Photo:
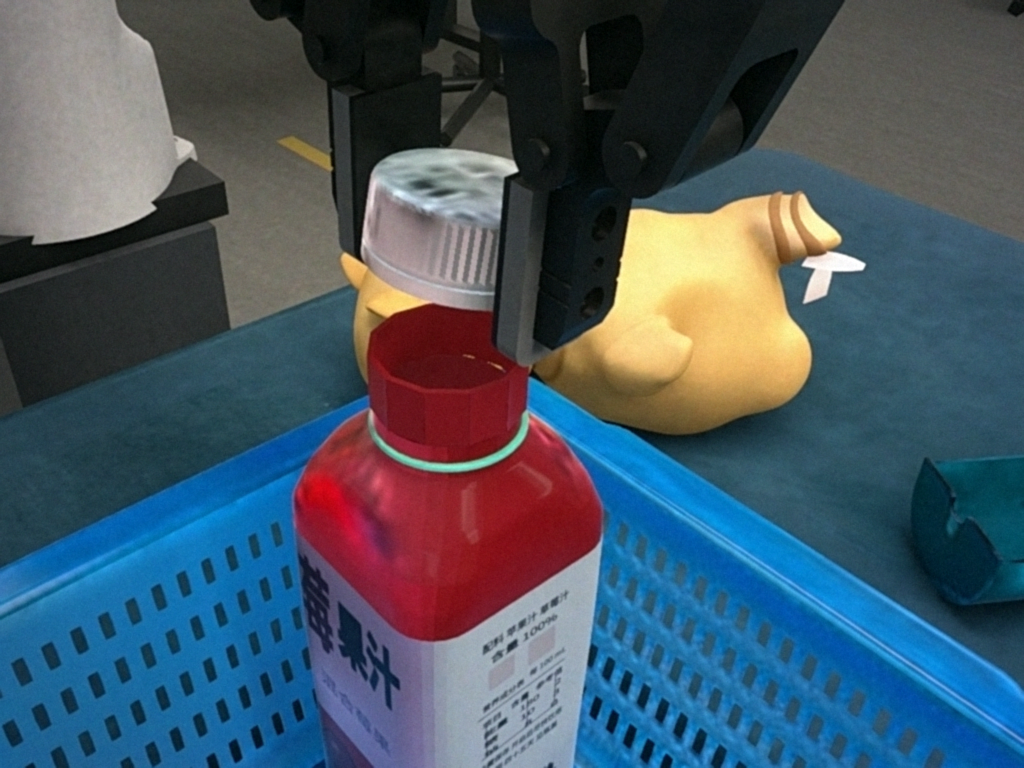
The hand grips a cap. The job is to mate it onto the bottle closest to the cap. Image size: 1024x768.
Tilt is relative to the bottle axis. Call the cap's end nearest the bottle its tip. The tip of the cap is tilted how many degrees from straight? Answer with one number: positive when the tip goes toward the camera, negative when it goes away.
+5°
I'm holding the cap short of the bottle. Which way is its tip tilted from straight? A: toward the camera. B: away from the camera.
A
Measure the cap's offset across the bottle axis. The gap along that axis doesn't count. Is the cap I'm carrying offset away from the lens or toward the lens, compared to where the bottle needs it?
It's offset away from the lens.
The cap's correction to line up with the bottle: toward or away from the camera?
Toward
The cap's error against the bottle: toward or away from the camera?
Away
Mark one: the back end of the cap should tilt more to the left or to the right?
left
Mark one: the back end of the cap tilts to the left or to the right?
right
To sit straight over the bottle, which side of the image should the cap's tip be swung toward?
Right
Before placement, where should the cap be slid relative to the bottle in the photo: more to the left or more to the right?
It should be slid more to the left.
